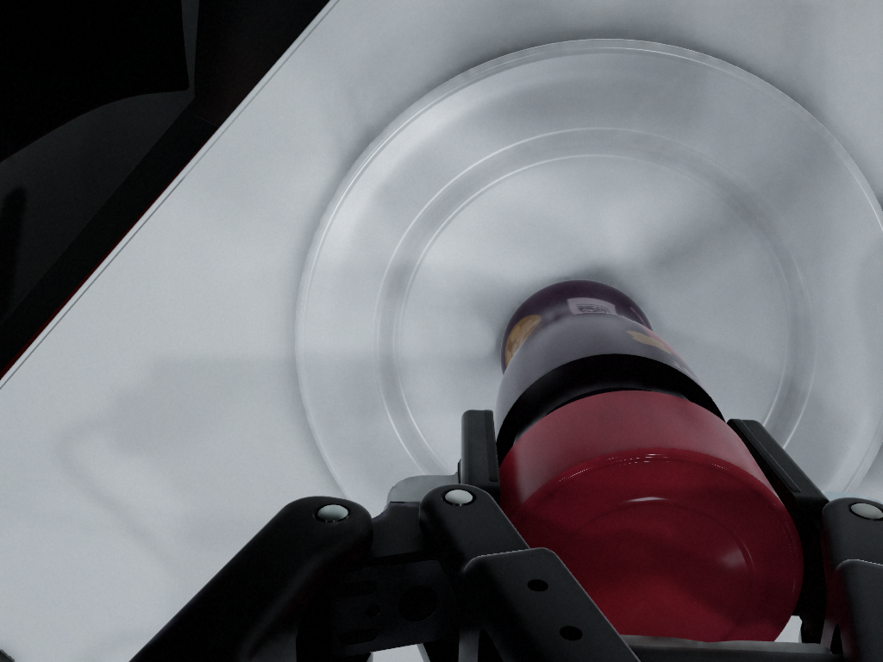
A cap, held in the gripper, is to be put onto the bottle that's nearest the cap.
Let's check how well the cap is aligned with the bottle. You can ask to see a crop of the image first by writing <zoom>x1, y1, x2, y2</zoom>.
<zoom>410, 212, 860, 662</zoom>
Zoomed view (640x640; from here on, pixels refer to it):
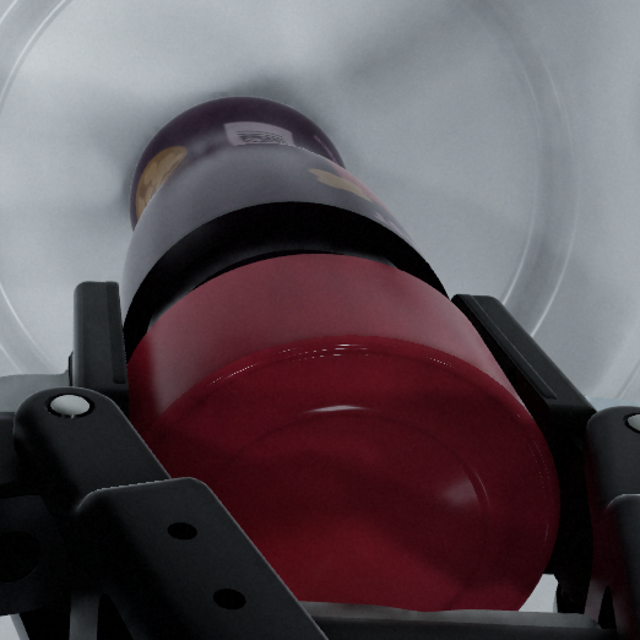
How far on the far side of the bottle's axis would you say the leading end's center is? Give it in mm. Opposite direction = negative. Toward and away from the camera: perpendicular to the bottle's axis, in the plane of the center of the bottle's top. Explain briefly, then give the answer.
Leading end at (303, 424), bottle at (298, 397)
Gap along the axis ≈ 6.3 mm
Pushed straight on, it lands at (297, 403)
Its miss has a component of 5.7 px away from the camera
Scale that way ≈ 6.88 px/mm
Offset = 5.7 / 6.88 = 0.8 mm
Answer: 0.8
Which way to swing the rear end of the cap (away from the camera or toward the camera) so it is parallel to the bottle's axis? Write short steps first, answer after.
If it were straight, the cap would be seen about 26° from end-on
It's seen about 35° from end-on
Its rear end leans 35 - 26 = 9° away from the camera, so its leading end points toward the camera
Answer: Toward
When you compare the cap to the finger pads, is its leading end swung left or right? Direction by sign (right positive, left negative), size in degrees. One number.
0
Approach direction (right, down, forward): [0.09, -0.22, 0.97]
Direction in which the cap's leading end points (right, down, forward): [0.04, -0.37, 0.93]
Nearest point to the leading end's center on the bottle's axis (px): (304, 418)
